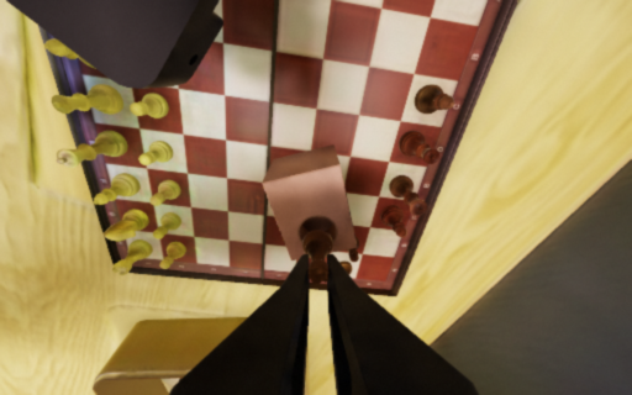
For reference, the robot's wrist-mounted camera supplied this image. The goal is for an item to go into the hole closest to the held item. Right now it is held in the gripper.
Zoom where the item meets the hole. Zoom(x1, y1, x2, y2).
zoom(280, 190, 410, 320)
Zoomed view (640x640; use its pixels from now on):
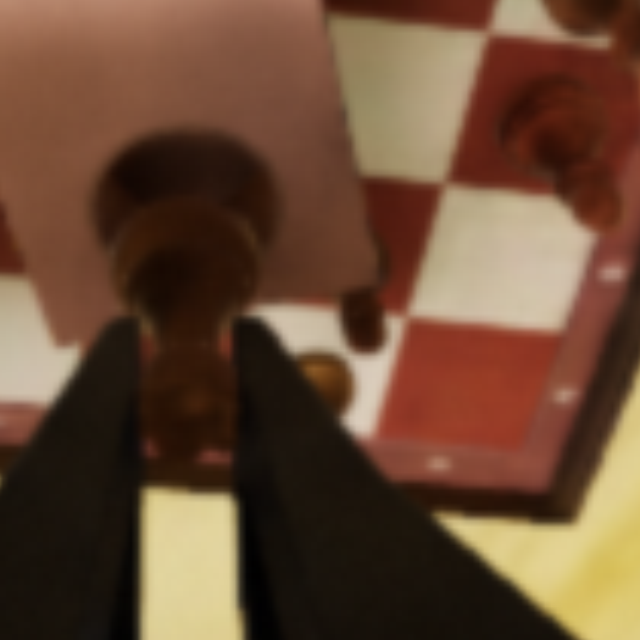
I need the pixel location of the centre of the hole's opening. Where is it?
(185, 210)
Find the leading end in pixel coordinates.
(184, 256)
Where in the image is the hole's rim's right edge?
(278, 207)
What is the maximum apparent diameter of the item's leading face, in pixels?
147 px
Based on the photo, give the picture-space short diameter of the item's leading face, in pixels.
120 px
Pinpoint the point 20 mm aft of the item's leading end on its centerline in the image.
(188, 389)
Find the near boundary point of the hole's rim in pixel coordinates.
(183, 131)
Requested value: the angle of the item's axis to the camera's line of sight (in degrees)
36°
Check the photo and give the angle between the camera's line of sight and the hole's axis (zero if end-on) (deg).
35°
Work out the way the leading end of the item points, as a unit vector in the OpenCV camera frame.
[-0.01, -0.43, 0.90]
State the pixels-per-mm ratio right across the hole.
9.0
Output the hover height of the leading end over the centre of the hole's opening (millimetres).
8.4 mm
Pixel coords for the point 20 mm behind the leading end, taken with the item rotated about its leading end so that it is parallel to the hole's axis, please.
(189, 392)
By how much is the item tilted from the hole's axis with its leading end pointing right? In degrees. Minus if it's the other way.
0
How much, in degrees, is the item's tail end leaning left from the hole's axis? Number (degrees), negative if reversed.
0
